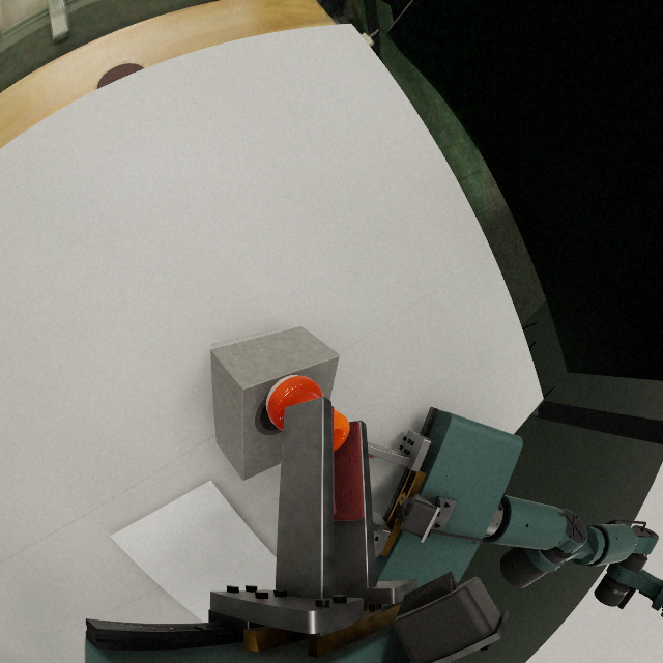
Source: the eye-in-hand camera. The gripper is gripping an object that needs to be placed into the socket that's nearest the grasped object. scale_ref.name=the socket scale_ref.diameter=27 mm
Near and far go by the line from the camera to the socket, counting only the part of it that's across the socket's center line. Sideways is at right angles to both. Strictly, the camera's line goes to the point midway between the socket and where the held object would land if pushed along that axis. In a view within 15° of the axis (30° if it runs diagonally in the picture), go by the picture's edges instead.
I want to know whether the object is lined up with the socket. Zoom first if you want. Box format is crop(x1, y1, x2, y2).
crop(210, 290, 380, 460)
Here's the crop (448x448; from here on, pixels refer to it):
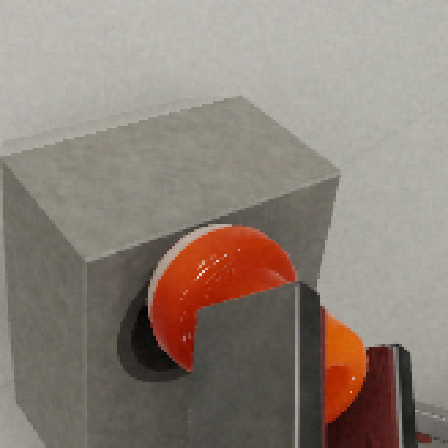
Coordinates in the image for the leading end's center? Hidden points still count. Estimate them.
[200, 280]
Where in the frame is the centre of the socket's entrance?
[194, 314]
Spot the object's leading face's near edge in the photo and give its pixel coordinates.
[166, 245]
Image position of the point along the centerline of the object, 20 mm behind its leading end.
[268, 338]
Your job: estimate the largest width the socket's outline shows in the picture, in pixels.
146
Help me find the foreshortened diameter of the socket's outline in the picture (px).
84
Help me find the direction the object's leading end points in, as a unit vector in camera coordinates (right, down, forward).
[-0.62, -0.31, 0.72]
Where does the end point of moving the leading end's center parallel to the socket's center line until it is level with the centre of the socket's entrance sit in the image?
[188, 268]
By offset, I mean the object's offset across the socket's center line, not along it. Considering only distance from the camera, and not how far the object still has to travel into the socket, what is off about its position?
It is too close to the camera
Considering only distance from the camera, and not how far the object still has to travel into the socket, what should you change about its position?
Move it farther from the camera
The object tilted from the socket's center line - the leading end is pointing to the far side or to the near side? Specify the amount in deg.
11° to the far side
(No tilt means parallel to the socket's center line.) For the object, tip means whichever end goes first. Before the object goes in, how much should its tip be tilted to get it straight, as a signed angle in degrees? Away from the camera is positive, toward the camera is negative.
-11°
